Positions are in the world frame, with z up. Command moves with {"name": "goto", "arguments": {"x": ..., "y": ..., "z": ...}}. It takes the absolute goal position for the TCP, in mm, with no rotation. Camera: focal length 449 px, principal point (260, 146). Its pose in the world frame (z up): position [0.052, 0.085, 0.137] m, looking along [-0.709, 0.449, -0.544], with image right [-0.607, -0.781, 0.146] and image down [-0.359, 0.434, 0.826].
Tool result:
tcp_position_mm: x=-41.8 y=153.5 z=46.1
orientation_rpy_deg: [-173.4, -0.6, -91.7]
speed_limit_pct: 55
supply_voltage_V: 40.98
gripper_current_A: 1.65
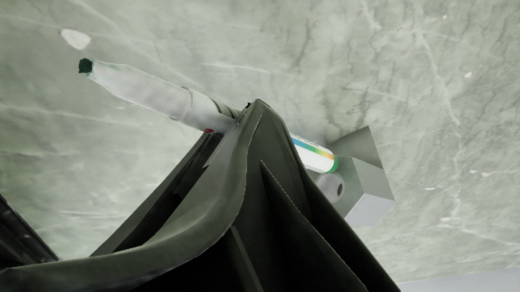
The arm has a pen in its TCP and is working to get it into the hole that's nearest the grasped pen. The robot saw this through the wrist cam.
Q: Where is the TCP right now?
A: x=-41.8 y=153.5 z=46.1
